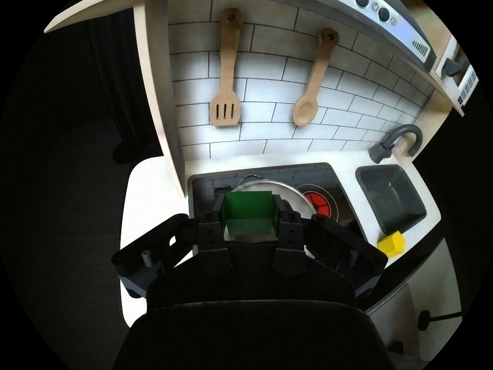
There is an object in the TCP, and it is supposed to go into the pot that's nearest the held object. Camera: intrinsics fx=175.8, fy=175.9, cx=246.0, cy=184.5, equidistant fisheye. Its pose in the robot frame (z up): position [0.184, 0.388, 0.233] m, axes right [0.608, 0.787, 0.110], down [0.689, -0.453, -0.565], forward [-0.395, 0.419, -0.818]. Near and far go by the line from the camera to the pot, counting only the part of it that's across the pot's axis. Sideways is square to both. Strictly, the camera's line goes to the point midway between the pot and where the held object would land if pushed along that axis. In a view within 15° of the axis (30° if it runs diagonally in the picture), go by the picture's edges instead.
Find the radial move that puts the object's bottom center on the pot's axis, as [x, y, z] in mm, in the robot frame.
[12.2, 26.1, 0.0]

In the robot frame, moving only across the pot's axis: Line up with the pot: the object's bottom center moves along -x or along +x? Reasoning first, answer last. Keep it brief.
Move right ≈ 22.5 mm, along [0.90, 0.44, 0.00]
Move farther from the camera ≈ 18.1 mm, along [-0.44, 0.90, 0.00]
x: 22.5 × 0.9 + 18.1 × -0.44 = 12.3 mm
Answer: +x

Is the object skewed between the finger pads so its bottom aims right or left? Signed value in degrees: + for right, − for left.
0

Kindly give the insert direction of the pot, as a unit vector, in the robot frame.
[0.00, 0.00, -1.00]

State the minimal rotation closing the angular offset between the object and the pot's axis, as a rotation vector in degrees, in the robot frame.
[-4, 5, 0]

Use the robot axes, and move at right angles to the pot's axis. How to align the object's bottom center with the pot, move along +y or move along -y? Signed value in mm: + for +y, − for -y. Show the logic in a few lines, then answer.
Move right ≈ 22.5 mm, along [0.90, 0.44, 0.00]
Move farther from the camera ≈ 18.1 mm, along [-0.44, 0.90, 0.00]
y: 22.5 × 0.44 + 18.1 × 0.9 = 26.2 mm
Answer: 26.2

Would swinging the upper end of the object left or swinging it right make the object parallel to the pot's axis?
Right

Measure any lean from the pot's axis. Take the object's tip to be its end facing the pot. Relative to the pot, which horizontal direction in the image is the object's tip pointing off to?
Right

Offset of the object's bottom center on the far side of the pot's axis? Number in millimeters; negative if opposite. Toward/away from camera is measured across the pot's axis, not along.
-18.1

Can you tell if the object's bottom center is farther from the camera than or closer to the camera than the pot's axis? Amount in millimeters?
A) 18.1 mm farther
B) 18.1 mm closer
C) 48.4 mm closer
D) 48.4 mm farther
B

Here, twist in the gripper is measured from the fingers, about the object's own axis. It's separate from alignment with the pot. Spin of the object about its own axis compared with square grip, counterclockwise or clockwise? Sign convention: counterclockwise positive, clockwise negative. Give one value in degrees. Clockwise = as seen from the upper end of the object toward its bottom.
2
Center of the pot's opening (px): (272,223)
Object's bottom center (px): (248,222)
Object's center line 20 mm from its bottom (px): (249,213)
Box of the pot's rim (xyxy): [219, 181, 319, 276]
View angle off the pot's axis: 26 degrees
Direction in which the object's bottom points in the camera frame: [0.00, 0.60, 0.80]

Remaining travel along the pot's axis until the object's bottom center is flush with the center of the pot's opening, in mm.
Can't tell exactly at this size: roughly 3 to 24 mm. A closer look would settle it.
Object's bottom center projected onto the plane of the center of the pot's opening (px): (247,228)
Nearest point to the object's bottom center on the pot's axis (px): (276,217)
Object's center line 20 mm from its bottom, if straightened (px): (251,214)
